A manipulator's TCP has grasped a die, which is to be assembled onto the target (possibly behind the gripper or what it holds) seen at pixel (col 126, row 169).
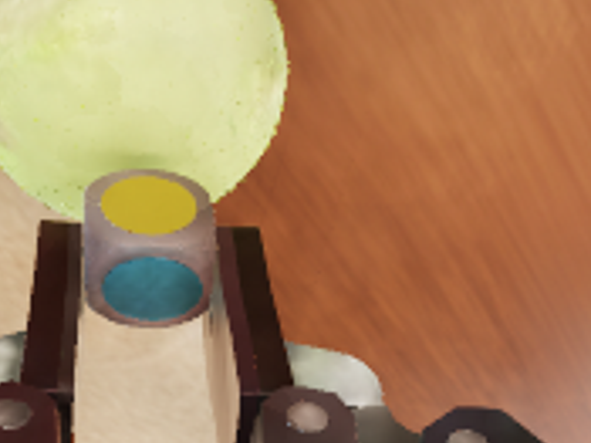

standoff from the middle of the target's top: 0.0134 m
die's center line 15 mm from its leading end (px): [146, 273]
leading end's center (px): [143, 210]
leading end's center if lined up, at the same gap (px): [127, 218]
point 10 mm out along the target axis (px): [127, 205]

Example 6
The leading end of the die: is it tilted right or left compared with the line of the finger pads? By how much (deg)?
left, 1°
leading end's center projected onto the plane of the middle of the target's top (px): [142, 161]
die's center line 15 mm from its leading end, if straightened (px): [146, 272]

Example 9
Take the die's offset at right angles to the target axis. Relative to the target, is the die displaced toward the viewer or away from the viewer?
Toward the viewer
